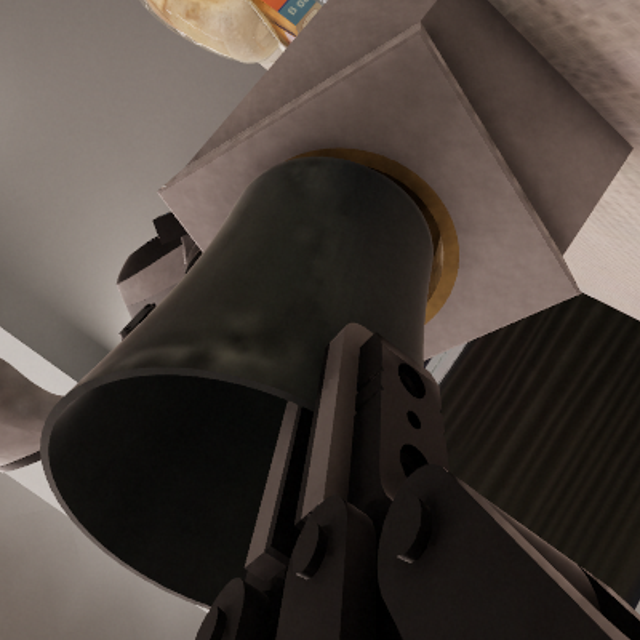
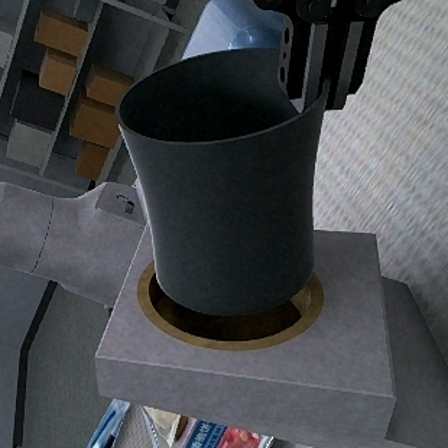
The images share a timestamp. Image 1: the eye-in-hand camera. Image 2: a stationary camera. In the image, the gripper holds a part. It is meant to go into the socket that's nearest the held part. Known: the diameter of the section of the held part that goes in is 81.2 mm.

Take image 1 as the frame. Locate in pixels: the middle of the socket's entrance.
[344, 253]
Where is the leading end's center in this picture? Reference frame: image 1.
[330, 243]
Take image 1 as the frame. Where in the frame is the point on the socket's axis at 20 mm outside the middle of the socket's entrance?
[337, 283]
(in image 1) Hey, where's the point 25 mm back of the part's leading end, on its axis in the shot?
[316, 288]
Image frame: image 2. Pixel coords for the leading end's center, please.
[232, 264]
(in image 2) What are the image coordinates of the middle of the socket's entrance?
[227, 288]
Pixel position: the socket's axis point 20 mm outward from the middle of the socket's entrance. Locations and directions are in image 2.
[228, 257]
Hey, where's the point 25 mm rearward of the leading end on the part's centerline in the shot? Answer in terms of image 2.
[229, 226]
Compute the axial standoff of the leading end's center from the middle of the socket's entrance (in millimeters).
8.1
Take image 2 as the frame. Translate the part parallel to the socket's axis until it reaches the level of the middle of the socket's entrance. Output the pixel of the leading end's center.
[232, 276]
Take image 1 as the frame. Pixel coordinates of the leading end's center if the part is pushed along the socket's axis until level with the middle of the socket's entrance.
[334, 232]
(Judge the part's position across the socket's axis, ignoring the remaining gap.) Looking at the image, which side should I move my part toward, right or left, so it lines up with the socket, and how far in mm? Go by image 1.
Right, 6.7 mm
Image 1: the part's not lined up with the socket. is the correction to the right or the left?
to the right
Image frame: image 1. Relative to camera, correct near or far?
Far
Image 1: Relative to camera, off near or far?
Near
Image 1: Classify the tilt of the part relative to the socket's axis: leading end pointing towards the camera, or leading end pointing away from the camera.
Towards
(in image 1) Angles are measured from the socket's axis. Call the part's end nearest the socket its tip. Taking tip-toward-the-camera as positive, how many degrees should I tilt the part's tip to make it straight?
-7.5 degrees
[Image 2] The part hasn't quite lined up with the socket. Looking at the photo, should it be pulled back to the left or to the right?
It should be pulled back to the left.
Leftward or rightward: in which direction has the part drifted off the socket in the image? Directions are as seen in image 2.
Rightward
